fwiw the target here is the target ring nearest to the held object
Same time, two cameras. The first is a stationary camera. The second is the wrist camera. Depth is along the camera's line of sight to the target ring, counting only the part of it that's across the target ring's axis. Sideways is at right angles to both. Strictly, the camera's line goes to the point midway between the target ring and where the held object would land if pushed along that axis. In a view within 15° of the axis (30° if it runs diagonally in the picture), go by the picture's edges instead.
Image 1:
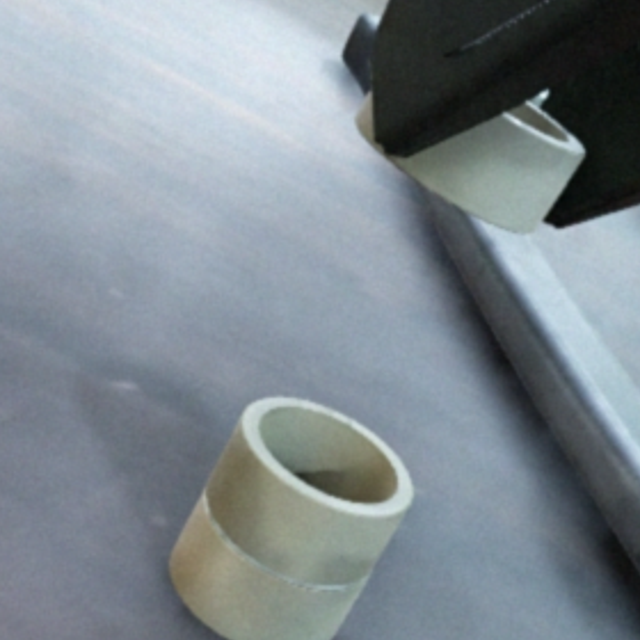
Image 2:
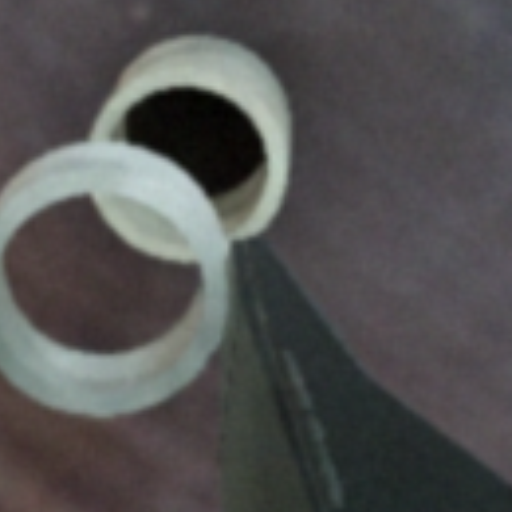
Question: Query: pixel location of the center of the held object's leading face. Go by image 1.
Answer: [444, 175]

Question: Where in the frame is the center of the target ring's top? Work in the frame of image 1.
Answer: [329, 453]

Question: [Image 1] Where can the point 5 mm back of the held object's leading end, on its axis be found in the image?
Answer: [471, 132]

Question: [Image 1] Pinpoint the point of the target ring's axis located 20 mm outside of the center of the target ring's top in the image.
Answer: [411, 305]

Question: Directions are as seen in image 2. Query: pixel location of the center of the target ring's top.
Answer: [186, 166]

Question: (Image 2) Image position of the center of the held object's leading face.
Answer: [103, 260]

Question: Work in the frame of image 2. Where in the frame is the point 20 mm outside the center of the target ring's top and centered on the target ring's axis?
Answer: [168, 219]

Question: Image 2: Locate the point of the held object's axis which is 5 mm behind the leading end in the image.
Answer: [100, 278]

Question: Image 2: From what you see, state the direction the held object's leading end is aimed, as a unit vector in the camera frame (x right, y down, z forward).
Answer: [-0.01, -0.28, 0.96]

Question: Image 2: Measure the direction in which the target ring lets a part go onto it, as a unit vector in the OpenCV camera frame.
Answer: [0.08, -0.28, 0.96]

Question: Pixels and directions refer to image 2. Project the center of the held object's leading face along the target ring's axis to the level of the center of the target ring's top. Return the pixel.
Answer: [145, 160]

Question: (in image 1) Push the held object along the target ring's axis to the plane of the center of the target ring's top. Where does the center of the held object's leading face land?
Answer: [296, 448]

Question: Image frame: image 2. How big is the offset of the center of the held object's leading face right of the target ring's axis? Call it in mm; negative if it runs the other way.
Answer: -4

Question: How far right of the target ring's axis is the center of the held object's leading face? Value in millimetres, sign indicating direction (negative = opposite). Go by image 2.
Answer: -4

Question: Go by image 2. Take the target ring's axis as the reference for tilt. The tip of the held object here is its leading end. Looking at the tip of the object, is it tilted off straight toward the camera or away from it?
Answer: Away

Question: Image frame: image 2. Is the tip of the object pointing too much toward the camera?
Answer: No
